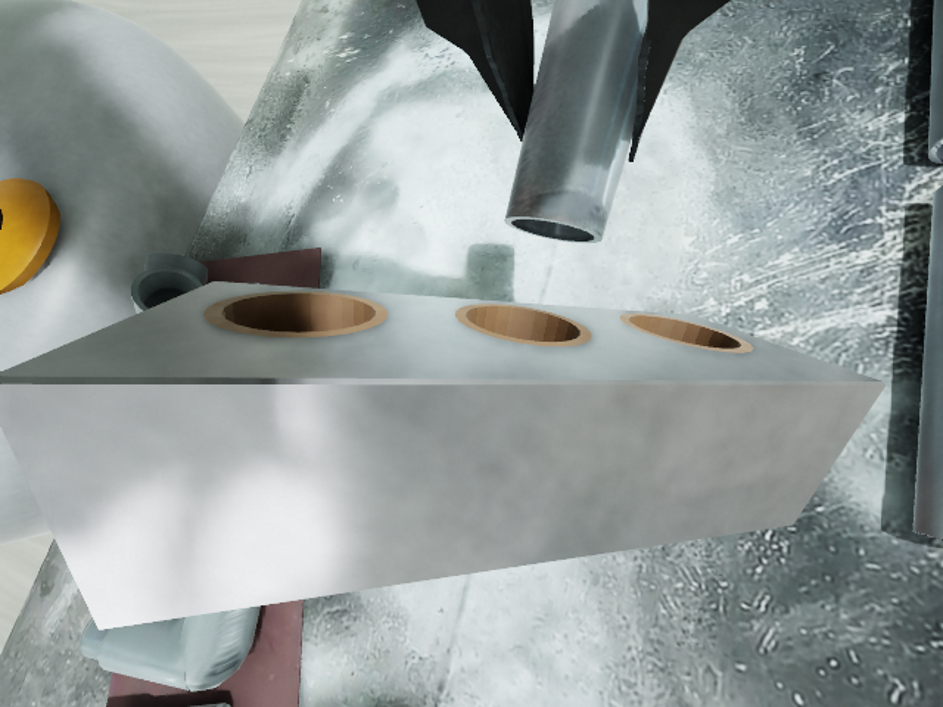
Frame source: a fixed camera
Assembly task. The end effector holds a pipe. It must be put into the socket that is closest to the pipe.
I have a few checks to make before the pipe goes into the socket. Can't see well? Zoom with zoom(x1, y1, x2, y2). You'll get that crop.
zoom(280, 0, 760, 480)
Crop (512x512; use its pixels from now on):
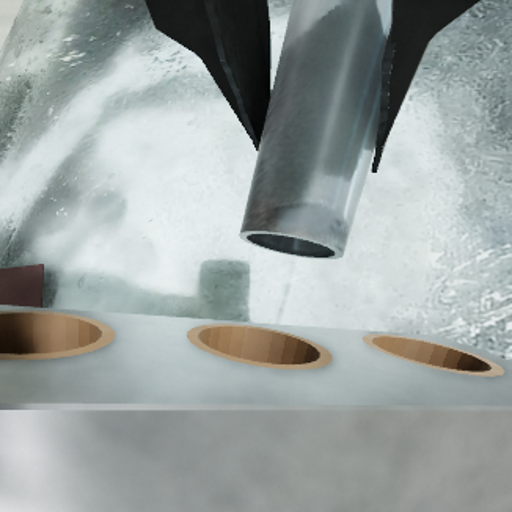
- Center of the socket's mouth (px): (258, 342)
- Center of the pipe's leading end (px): (289, 246)
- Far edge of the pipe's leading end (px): (287, 255)
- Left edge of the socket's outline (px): (199, 332)
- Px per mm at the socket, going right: 4.5
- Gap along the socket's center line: 20.9 mm
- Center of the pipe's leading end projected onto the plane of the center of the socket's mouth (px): (272, 331)
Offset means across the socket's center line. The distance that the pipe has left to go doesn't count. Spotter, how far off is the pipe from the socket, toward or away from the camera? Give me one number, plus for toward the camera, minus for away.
-13.3 mm
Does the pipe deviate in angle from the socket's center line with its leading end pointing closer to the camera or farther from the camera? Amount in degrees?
10° closer
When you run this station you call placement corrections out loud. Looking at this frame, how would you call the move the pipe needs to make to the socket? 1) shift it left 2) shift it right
1
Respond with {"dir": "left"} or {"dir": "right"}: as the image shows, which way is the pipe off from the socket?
{"dir": "right"}
